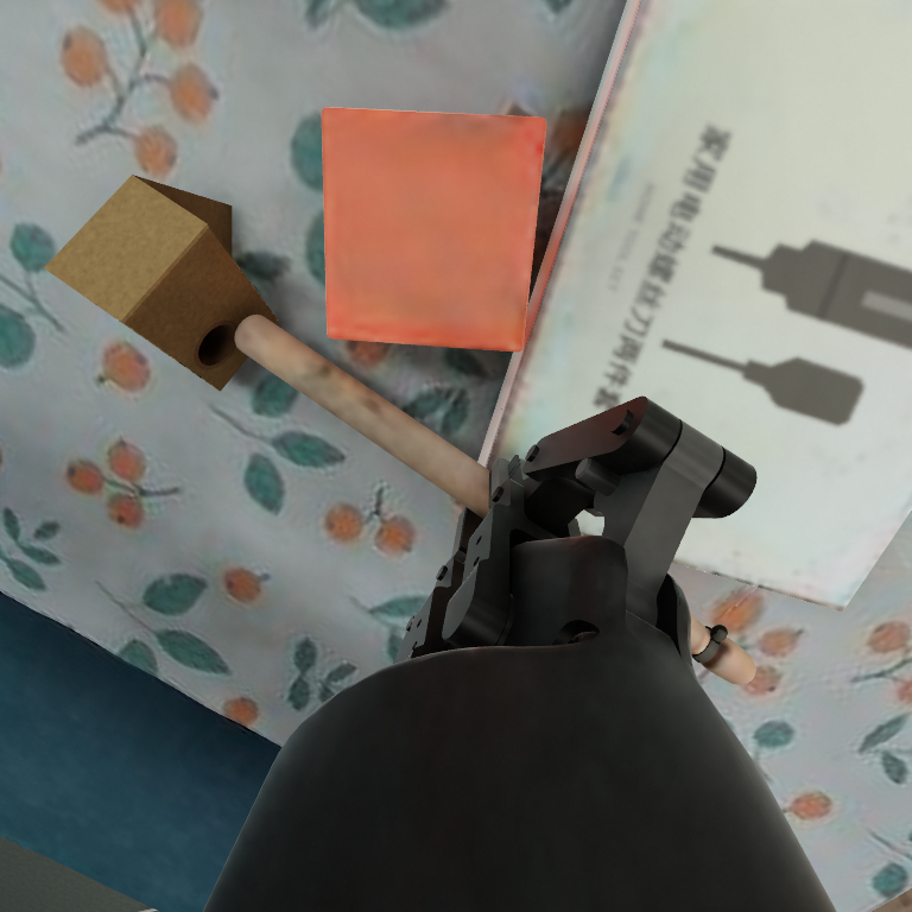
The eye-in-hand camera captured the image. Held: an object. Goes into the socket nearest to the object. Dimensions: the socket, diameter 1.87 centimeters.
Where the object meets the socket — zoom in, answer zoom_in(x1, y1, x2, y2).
zoom_in(160, 230, 370, 440)
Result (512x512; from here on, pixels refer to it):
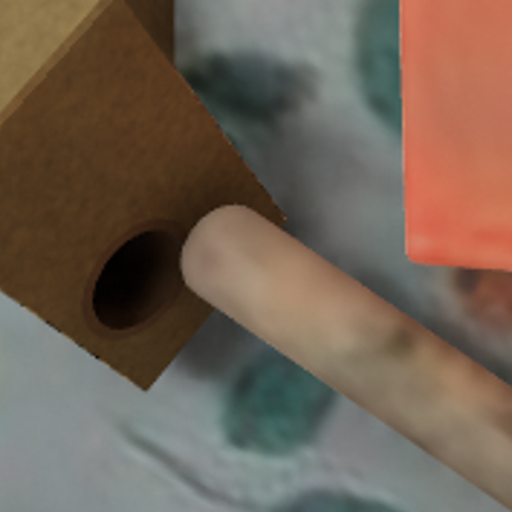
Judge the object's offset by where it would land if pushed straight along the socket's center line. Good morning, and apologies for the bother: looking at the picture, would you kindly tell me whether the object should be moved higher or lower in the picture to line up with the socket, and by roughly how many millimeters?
Lower, by 12 mm
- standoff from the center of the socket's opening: 3 mm
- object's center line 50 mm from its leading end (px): [446, 404]
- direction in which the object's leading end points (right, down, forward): [-0.82, -0.56, 0.07]
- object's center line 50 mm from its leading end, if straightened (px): [445, 400]
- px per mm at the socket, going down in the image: 6.1
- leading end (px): [204, 237]
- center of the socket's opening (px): [139, 280]
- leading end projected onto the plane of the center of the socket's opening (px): [188, 226]
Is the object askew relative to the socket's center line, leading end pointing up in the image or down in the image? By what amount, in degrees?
0 deg
